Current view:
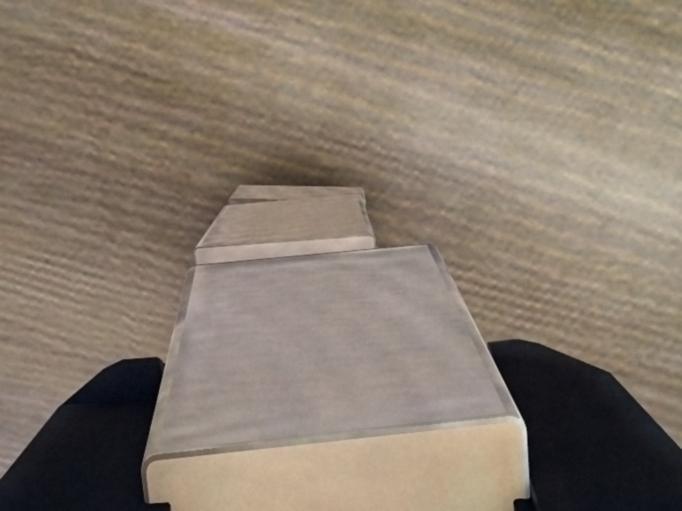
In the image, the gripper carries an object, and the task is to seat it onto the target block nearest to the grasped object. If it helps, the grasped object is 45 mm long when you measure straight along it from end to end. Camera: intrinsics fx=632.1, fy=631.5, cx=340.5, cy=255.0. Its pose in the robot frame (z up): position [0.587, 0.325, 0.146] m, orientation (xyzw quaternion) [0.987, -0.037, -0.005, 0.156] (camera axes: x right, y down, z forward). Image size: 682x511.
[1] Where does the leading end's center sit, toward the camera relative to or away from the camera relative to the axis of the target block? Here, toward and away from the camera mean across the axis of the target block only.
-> Toward
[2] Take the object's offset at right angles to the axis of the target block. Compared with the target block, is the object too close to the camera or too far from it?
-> Too close
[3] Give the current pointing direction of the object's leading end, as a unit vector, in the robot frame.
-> [-0.02, 0.14, -0.99]
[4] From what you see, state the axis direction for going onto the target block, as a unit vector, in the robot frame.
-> [0.00, 0.00, -1.00]
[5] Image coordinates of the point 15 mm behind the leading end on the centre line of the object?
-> (328, 431)
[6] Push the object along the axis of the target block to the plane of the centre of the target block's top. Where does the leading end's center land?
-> (329, 283)
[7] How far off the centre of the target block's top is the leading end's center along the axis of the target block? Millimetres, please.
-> 26.0 mm
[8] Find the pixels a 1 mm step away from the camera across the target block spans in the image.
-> 5.3
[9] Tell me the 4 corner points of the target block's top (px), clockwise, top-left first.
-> (192, 247), (375, 233), (385, 388), (215, 399)
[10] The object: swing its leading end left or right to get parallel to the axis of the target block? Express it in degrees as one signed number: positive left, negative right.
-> -3
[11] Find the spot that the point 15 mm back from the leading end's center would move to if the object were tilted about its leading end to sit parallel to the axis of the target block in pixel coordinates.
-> (323, 415)
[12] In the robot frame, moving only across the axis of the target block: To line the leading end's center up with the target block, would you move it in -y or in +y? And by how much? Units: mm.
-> 6.4 mm -y
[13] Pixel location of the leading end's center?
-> (326, 352)
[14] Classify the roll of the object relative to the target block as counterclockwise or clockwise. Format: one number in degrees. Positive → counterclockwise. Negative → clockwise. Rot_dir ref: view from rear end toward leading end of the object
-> +2
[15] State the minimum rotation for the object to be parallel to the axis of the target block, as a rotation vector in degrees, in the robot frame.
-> [-8, -1, 0]
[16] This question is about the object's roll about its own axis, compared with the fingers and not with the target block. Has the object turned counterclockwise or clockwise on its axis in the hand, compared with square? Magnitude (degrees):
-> 2° counterclockwise
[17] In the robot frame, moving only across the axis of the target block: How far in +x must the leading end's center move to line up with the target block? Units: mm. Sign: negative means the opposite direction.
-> -7.0
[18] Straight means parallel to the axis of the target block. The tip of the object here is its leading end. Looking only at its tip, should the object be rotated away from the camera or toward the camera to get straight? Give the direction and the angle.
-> Away from the camera, 8°
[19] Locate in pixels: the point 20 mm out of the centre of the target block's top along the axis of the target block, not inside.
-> (282, 377)
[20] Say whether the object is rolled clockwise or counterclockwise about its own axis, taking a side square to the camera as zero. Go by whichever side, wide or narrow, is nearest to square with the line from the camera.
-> Counterclockwise
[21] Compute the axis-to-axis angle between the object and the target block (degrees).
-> 8
